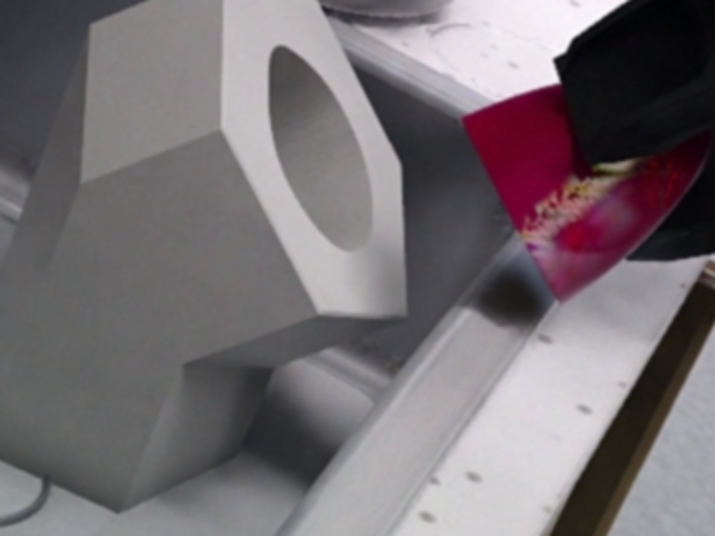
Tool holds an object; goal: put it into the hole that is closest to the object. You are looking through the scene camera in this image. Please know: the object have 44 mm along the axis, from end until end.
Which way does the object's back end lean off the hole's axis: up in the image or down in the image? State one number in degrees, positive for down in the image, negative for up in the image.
-8

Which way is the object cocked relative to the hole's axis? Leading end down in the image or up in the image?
Down

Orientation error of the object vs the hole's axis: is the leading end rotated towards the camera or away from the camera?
Towards

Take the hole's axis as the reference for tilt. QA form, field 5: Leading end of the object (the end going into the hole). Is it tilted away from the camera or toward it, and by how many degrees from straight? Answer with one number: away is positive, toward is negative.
-17°

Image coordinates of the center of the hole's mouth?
[319, 147]

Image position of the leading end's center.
[511, 211]

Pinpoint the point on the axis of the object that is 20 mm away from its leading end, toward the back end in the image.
[599, 165]

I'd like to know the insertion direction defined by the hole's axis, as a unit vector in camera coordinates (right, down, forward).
[-0.89, 0.34, 0.31]

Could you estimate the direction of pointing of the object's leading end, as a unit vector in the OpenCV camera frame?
[-0.88, 0.47, 0.00]

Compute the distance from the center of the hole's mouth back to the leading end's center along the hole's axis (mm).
34.8 mm

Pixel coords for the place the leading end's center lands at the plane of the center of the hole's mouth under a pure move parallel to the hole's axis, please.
[360, 267]

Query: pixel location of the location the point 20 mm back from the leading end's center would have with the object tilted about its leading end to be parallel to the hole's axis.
[601, 179]
